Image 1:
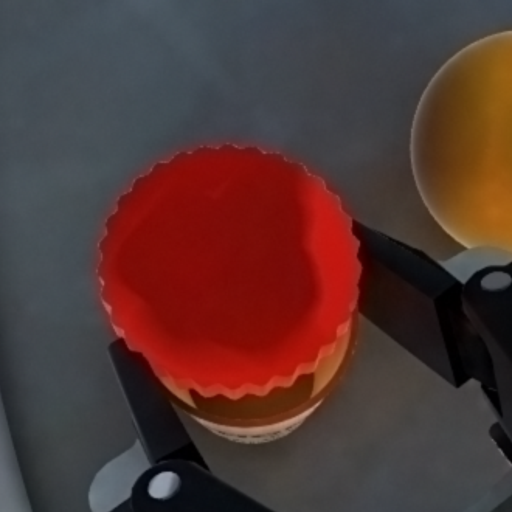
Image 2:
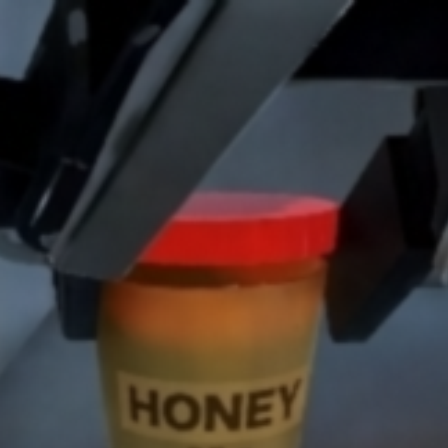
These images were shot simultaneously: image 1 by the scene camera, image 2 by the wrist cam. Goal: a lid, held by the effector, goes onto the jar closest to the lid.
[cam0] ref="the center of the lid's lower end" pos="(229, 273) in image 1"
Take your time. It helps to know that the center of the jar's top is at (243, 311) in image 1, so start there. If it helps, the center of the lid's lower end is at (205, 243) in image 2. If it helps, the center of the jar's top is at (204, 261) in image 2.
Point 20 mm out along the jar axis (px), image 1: (240, 274)
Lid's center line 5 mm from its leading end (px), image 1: (228, 262)
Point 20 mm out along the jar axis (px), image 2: (206, 154)
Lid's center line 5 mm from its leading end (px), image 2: (206, 218)
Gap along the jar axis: 2.1 mm
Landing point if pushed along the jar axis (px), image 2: (204, 254)
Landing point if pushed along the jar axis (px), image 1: (230, 277)
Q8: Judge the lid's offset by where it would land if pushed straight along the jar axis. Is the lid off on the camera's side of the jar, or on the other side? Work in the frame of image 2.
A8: the other side
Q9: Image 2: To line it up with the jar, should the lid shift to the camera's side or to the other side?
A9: the camera's side
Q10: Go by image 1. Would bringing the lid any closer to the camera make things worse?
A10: No
